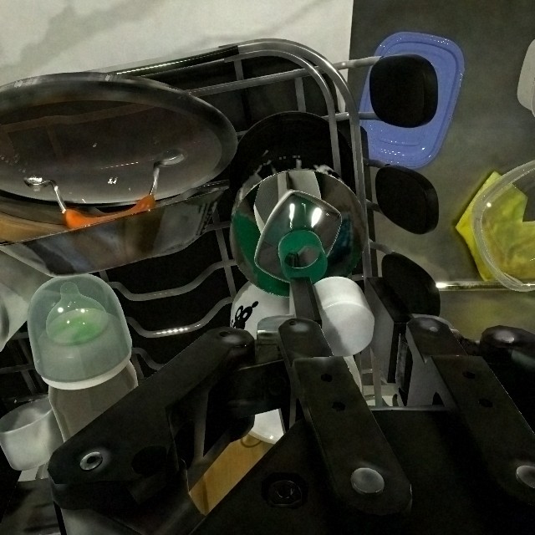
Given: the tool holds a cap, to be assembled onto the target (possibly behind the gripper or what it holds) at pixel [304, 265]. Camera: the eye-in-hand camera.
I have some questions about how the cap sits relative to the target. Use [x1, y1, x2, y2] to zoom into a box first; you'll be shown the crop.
[260, 220, 400, 360]
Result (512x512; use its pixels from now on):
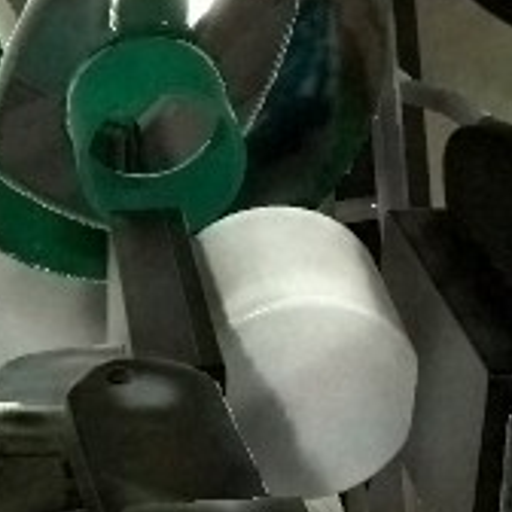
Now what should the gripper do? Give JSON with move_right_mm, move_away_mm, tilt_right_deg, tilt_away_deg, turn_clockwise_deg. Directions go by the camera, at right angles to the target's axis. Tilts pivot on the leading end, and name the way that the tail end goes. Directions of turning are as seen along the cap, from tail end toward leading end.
{"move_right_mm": -6.5, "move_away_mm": -3.5, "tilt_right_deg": 0, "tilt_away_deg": -1, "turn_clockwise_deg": 0}
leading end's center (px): [268, 306]
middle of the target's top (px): [162, 164]
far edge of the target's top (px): [185, 236]
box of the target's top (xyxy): [78, 87, 246, 239]
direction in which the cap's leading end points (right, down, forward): [-0.05, -0.44, 0.89]
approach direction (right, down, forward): [-0.04, -0.43, 0.90]
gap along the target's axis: 31.6 mm
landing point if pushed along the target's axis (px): [223, 174]
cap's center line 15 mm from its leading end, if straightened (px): [295, 385]
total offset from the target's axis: 7.4 mm
